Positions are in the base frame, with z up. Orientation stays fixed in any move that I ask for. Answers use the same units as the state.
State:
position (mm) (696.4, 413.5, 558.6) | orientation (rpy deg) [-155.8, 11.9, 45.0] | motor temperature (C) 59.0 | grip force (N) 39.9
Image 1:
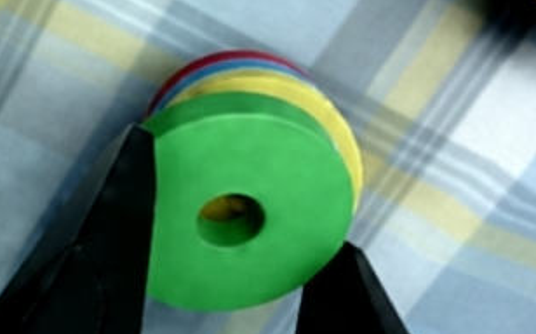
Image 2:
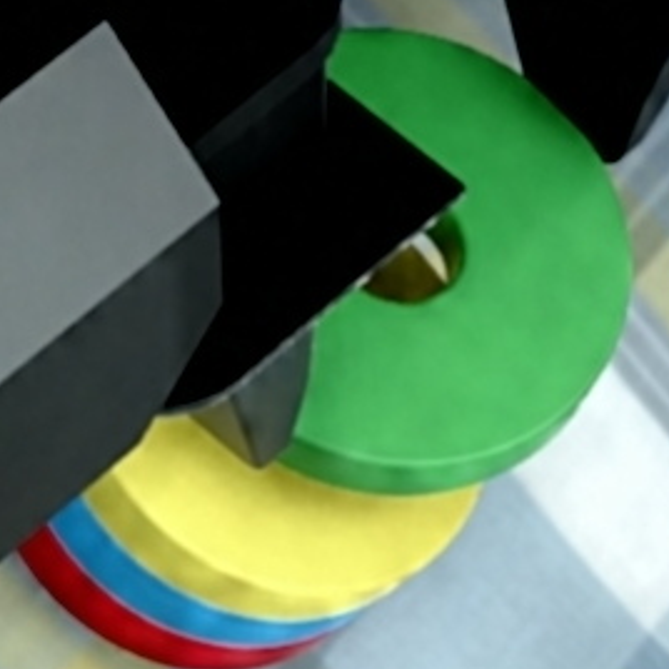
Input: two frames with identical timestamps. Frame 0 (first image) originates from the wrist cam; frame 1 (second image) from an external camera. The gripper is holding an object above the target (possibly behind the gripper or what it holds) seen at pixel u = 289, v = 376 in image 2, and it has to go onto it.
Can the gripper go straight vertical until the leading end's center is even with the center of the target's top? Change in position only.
(0.0, 0.0, -11.5)

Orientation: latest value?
[-155.8, 11.9, 45.0]

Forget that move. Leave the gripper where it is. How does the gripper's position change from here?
(0.0, 0.0, 0.0)
